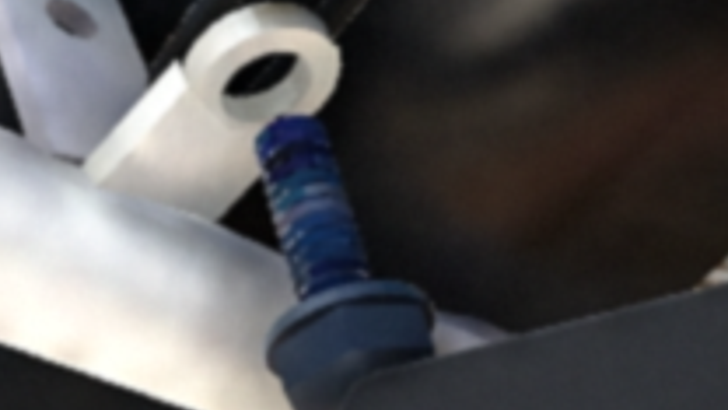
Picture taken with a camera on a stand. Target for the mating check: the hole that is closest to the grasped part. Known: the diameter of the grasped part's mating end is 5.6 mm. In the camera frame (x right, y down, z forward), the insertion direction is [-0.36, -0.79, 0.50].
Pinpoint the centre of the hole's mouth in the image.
[267, 88]
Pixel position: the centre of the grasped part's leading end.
[290, 140]
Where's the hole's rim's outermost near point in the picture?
[253, 59]
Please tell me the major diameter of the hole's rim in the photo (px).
94 px
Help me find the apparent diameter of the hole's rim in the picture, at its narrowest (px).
62 px
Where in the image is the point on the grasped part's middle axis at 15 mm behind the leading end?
[339, 304]
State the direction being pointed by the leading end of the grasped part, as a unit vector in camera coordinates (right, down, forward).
[-0.23, -0.83, 0.51]
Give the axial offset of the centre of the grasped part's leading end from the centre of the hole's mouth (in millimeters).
3.7 mm
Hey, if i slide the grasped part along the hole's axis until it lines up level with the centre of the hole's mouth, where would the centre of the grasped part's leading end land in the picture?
[273, 106]
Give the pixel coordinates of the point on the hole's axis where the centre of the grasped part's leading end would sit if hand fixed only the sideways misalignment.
[285, 122]
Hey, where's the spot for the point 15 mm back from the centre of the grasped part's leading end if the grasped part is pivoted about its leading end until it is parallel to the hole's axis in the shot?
[368, 295]
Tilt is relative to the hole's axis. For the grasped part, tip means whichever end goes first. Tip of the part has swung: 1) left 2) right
2
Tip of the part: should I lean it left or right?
Left.
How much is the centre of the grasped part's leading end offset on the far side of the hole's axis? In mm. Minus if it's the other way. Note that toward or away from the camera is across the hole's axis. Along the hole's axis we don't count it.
2.2
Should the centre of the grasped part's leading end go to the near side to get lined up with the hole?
Yes
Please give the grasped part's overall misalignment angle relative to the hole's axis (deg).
8°
